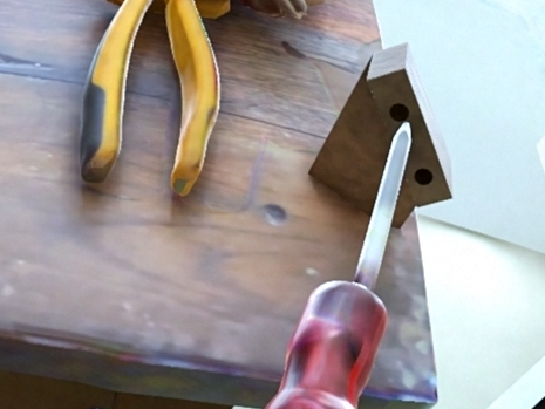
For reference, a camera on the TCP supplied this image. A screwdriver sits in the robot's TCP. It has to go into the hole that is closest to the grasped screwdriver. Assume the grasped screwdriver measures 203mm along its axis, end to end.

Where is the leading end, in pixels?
(406, 125)

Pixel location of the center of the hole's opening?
(399, 112)

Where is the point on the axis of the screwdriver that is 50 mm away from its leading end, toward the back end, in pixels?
(382, 202)

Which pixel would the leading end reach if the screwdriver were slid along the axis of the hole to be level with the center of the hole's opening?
(406, 120)

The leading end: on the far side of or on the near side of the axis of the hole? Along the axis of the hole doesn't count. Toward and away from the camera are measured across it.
Far side

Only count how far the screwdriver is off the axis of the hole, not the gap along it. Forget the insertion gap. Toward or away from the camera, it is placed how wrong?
Too far away from the camera

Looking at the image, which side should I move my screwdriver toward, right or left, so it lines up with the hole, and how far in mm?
Left, 2.8 mm

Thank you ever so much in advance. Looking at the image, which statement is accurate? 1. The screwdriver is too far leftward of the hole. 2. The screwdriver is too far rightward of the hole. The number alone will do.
2

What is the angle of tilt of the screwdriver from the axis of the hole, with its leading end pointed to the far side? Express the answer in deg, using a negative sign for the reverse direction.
-8

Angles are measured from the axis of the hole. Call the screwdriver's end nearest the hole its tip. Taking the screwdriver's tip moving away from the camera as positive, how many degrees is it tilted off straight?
-8°
